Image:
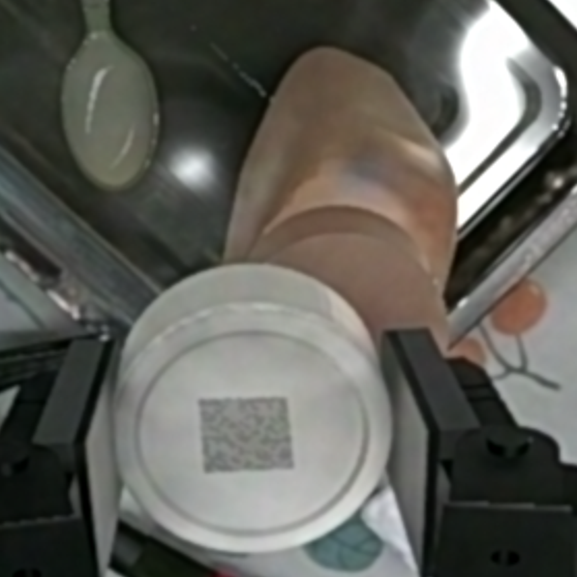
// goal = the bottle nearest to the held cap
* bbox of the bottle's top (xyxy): [232, 233, 448, 434]
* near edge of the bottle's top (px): (341, 232)
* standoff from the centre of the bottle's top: 12.9 mm

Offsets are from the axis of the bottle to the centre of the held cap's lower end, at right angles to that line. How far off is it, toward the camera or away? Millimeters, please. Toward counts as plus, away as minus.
-2.9 mm
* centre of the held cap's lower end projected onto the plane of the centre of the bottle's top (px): (251, 355)
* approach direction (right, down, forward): [0.03, -0.21, 0.98]

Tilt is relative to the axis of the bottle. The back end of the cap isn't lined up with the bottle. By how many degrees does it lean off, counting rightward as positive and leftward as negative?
+4°

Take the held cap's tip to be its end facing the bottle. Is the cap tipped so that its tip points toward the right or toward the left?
Its tip points toward the left.
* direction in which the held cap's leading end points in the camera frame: [-0.03, -0.21, 0.98]
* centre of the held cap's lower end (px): (248, 386)
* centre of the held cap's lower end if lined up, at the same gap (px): (345, 368)
